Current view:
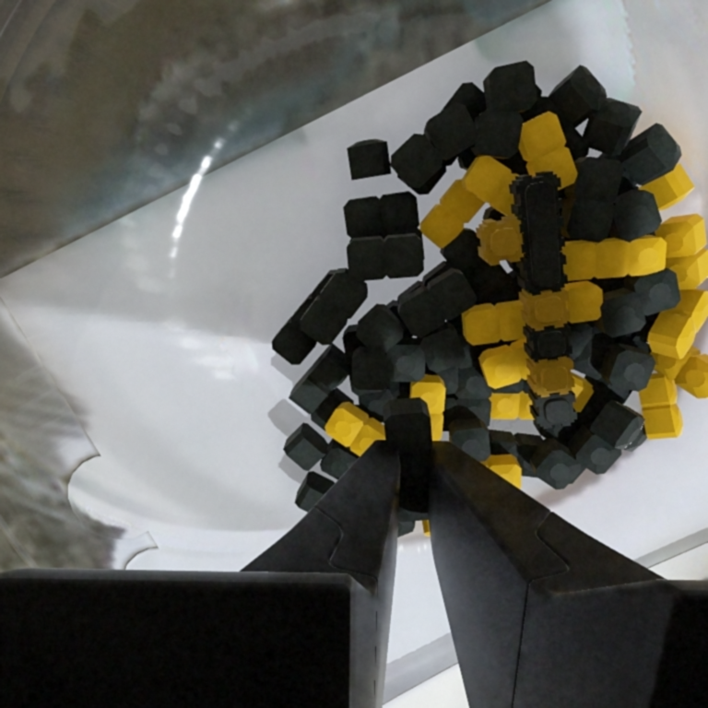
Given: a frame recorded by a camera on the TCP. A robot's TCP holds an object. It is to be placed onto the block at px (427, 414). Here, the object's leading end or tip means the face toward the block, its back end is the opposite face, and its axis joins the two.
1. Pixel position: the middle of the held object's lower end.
(408, 451)

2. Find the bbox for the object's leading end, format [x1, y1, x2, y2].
[382, 396, 433, 502]

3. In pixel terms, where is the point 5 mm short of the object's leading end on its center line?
(410, 465)

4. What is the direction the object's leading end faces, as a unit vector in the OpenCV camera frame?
[0.02, -0.35, 0.94]

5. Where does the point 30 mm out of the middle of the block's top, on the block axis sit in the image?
(440, 482)

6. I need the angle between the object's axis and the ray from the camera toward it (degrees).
31

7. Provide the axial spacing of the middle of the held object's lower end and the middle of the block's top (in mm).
16.9

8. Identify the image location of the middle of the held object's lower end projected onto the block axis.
(434, 448)

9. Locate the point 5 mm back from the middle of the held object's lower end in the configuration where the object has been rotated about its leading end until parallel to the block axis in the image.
(410, 463)

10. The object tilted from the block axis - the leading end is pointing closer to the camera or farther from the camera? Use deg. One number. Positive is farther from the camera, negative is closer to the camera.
-4

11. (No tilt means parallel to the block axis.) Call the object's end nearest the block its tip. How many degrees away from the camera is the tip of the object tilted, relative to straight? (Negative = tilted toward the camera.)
-4°

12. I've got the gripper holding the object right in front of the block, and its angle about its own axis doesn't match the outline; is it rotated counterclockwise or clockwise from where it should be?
It's rotated 8° counterclockwise from where it should be.

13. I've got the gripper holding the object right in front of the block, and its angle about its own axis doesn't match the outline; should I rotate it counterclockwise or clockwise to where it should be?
Rotate it 8° clockwise.

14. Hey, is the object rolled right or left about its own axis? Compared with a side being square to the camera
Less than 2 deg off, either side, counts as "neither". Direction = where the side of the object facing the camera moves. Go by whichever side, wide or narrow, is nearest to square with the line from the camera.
Right

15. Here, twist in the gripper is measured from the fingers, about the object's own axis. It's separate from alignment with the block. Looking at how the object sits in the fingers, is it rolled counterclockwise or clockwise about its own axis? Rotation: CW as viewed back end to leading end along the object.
Counterclockwise

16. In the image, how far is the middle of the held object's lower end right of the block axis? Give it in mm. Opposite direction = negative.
-5.0

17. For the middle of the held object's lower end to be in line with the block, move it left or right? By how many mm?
5.0 mm right
